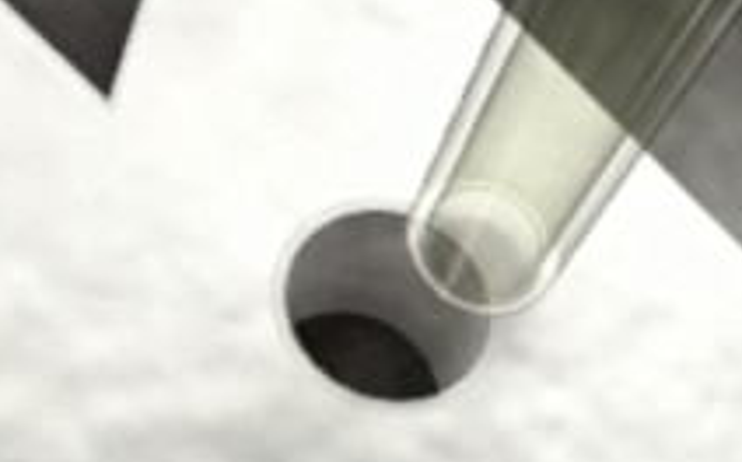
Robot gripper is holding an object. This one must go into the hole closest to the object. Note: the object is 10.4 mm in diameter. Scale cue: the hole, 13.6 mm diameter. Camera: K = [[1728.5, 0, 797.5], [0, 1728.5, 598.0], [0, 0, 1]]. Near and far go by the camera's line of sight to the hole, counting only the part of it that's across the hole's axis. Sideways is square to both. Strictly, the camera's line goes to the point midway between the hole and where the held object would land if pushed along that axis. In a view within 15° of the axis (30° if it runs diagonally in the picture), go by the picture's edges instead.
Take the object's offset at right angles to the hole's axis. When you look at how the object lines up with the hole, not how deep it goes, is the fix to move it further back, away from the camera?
No
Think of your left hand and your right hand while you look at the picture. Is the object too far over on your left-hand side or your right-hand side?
It's too far over on the right-hand side.
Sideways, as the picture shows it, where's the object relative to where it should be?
Too far right
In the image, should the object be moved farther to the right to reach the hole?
No
